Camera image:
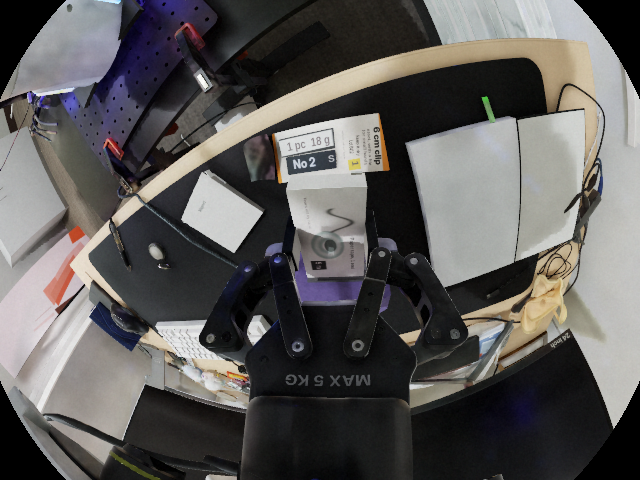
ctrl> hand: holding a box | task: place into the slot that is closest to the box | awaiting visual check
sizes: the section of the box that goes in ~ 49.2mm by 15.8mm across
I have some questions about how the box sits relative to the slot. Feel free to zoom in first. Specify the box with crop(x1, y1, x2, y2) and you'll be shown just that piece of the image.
crop(260, 170, 420, 330)
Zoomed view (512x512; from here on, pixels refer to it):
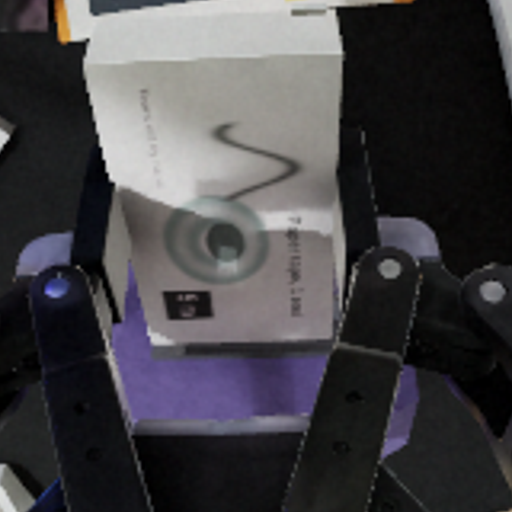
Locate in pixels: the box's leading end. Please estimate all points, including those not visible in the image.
(241, 319)
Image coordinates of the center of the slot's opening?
(259, 327)
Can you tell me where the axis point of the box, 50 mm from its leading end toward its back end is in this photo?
(229, 191)
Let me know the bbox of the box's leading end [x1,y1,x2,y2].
[152, 293, 331, 345]
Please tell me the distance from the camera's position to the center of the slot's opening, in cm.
22.1 cm
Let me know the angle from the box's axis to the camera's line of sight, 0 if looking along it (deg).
36 degrees
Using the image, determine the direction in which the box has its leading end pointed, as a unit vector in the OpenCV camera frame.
[0.10, 0.68, 0.73]
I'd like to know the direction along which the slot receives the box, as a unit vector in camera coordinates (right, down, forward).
[0.11, 0.66, 0.74]
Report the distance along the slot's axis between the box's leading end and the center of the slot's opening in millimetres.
7.1 mm
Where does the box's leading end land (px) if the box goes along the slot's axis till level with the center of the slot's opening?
(243, 333)
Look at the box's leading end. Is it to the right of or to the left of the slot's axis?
left
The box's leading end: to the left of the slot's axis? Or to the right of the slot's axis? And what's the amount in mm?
left, 4.9 mm
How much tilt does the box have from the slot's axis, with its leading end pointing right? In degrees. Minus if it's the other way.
-1
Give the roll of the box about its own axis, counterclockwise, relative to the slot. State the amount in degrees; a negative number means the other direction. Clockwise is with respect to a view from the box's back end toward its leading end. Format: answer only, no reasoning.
1
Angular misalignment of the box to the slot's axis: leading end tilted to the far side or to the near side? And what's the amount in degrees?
near side, 1 degree
